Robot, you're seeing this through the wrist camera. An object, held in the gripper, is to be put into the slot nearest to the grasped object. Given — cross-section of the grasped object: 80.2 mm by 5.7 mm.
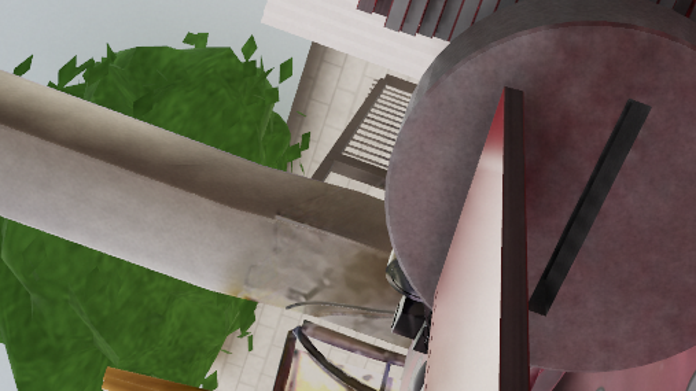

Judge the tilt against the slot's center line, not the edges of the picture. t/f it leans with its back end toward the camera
false

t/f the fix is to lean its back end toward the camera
true

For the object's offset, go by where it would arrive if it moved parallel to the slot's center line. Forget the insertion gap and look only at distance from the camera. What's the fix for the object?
Move it away from the camera.

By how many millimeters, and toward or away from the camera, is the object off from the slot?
8.2 mm toward the camera.

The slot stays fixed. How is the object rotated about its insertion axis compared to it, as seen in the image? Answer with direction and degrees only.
counterclockwise 4.6 degrees

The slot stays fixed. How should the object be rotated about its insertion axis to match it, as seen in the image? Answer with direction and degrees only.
clockwise 4.6 degrees

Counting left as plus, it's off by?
33.4 mm

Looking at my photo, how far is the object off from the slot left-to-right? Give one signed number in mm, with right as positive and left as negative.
-33.4 mm
